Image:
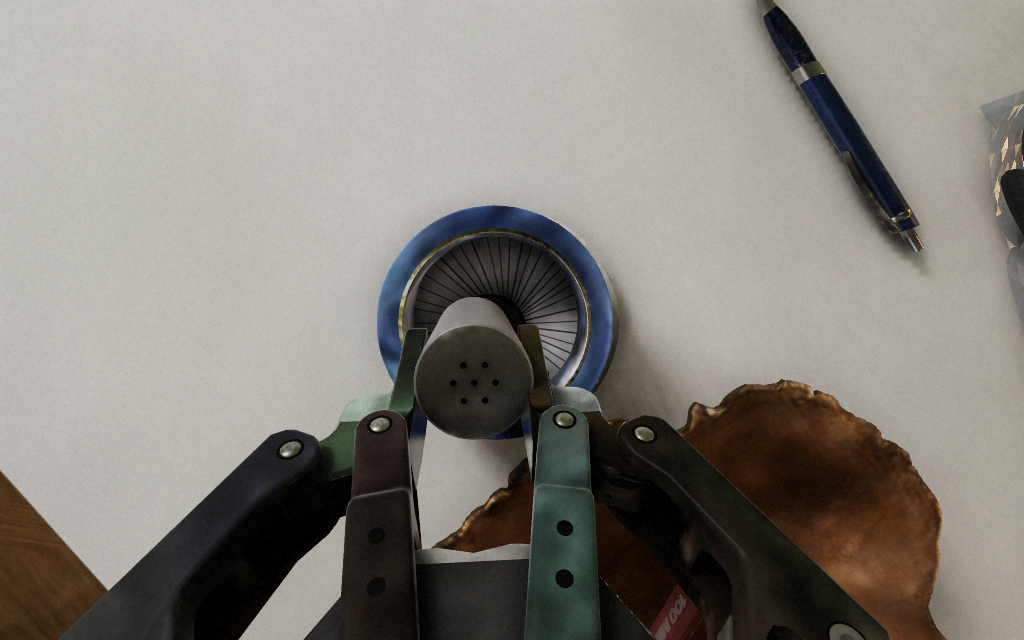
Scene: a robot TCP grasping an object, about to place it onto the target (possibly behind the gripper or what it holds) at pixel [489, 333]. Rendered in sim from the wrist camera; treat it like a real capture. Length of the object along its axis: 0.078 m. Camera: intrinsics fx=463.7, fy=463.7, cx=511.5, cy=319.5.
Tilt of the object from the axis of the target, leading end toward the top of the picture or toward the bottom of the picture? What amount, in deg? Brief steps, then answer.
Leading end at (473, 333)
50 mm back along its center line: (474, 359)
If it were straight, that would be at (465, 353)
The difference has a component of 5.5 px toward the bottom of the picture
At about 3.08 px/mm, that's 5.5 / 3.08 = 1.8 mm
Its back end leans asin(1.8 / 50) = 2° that way, so its leading end points toward the top of the picture
Answer: Up, 2°

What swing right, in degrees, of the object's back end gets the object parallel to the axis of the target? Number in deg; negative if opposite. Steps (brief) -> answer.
Leading end at (473, 333)
50 mm back along its center line: (474, 359)
If it were straight, that would be at (465, 353)
The difference has a component of 8.4 px right
At about 3.13 px/mm, that's 8.4 / 3.13 = 2.7 mm
Its back end leans asin(2.7 / 50) = 3° that way, so its leading end points left
Answer: -3
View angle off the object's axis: 9°
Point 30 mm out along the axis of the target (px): (487, 343)

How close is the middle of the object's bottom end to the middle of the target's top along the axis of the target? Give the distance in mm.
Unclear when looking along the axis: probably 0 to 11 mm. A look from the side would settle it.
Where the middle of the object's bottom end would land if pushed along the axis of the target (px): (474, 332)
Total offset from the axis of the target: 6.5 mm
